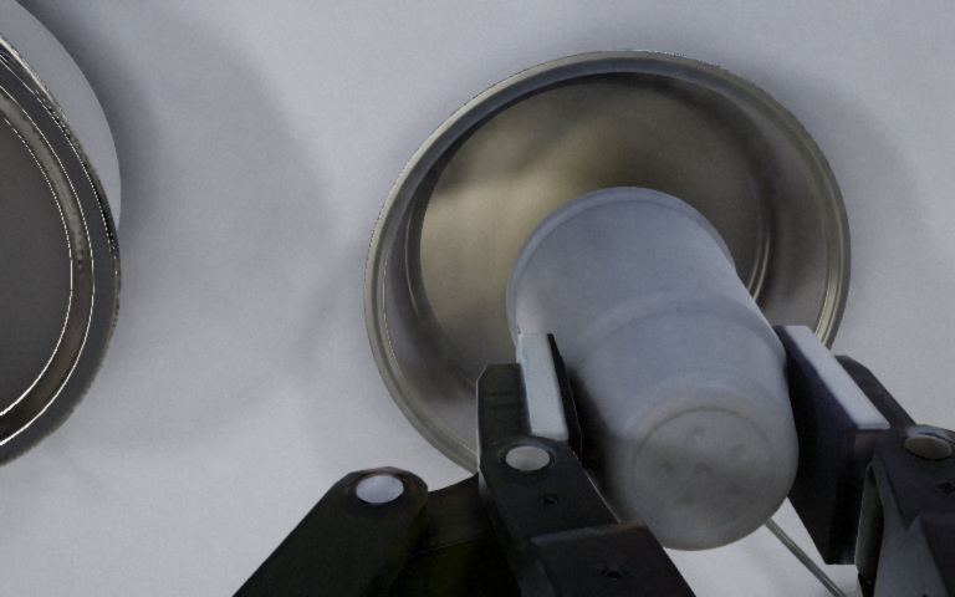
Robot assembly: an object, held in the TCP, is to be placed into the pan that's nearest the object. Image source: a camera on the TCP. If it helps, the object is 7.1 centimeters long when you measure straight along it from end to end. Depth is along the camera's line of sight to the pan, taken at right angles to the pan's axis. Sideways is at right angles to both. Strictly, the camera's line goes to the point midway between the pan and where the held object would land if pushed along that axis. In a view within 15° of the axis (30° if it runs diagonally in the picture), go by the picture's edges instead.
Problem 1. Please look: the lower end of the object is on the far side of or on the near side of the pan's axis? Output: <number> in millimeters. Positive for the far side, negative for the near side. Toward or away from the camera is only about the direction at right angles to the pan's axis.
0
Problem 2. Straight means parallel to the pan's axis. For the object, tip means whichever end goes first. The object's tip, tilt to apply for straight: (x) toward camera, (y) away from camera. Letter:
x
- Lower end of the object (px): (619, 296)
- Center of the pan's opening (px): (610, 297)
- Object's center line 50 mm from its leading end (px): (670, 405)
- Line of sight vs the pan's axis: 27°
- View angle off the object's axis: 22°
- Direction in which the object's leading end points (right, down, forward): [-0.03, -0.34, 0.94]
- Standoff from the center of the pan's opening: 2 mm
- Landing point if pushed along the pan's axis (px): (617, 292)
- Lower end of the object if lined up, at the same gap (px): (612, 301)
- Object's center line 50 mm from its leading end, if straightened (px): (683, 425)
